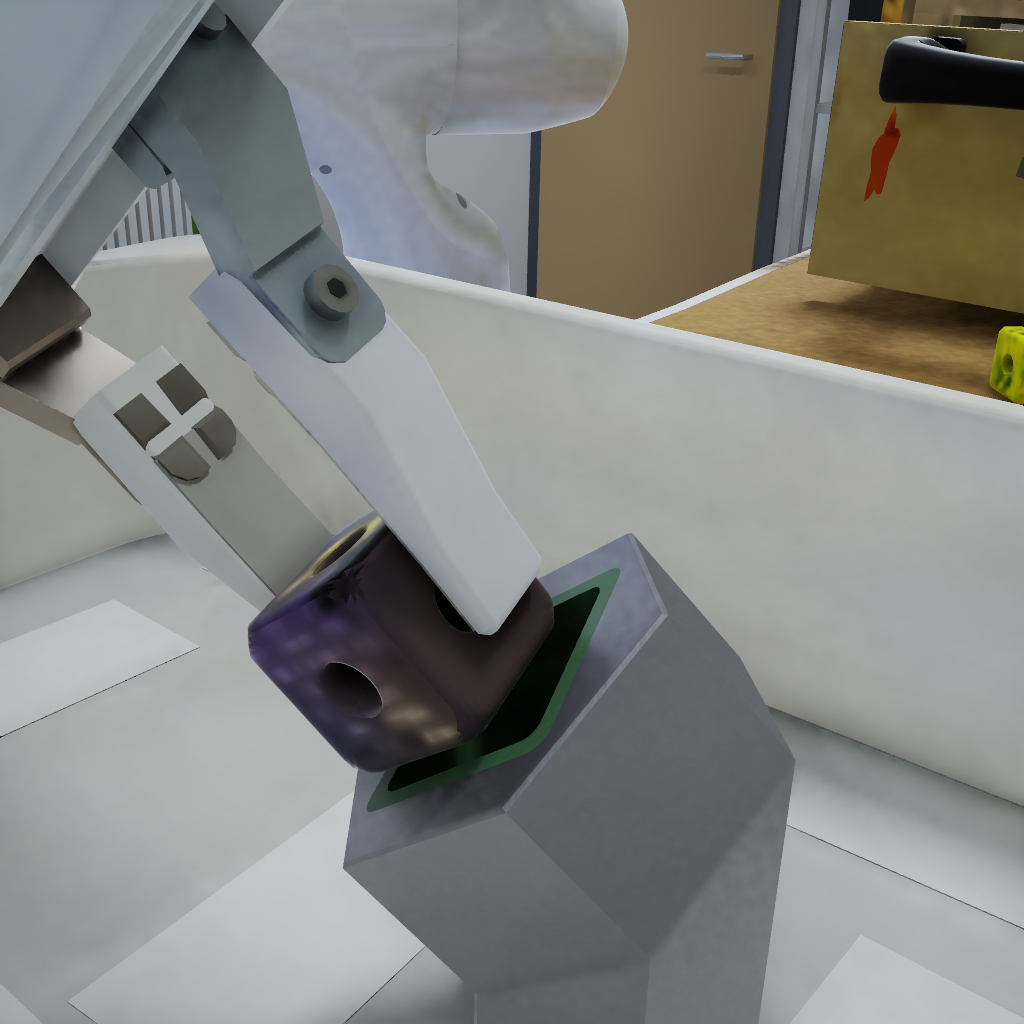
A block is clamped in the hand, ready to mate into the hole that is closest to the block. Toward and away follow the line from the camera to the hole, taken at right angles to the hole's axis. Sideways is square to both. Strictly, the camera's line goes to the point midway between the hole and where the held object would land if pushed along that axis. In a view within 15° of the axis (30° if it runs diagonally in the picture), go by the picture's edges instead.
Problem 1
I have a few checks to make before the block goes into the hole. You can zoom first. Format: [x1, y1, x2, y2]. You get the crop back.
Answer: [230, 440, 730, 940]
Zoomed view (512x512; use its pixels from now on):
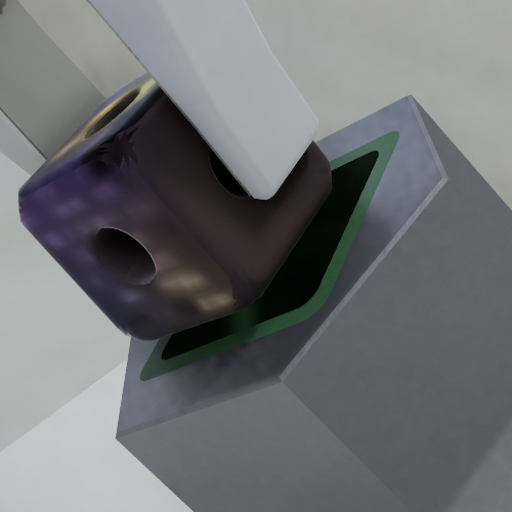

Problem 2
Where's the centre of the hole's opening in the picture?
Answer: (270, 253)

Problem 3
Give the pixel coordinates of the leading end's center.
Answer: (241, 263)

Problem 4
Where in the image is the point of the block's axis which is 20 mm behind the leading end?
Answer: (166, 177)

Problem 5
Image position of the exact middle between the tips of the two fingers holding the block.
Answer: (221, 196)

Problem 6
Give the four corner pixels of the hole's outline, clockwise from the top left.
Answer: (239, 215), (383, 145), (311, 303), (155, 364)

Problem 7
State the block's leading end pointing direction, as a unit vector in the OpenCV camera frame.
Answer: [0.62, 0.76, 0.21]

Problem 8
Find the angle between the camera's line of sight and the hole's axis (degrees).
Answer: 69

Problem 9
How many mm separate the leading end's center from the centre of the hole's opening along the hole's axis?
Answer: 1.8 mm

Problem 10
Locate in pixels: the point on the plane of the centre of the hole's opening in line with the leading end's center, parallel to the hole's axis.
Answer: (248, 270)

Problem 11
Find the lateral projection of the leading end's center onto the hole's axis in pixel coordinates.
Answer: (264, 246)

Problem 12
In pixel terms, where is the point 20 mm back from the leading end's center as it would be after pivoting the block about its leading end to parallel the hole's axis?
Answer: (163, 183)

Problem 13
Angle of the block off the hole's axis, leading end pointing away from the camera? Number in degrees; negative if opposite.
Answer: -3

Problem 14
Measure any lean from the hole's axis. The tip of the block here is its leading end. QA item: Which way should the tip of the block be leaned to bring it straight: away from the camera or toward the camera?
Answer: The tip should be leaned 3° away from the camera.

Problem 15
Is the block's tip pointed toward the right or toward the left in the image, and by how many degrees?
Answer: Toward the left, 3°

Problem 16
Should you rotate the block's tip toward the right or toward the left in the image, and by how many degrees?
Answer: Toward the right, 3°

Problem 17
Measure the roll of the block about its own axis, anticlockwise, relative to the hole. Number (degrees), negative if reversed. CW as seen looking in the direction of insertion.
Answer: -5

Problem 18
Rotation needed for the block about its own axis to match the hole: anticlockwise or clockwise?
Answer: Anticlockwise

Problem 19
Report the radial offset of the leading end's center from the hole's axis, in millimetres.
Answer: 5.1
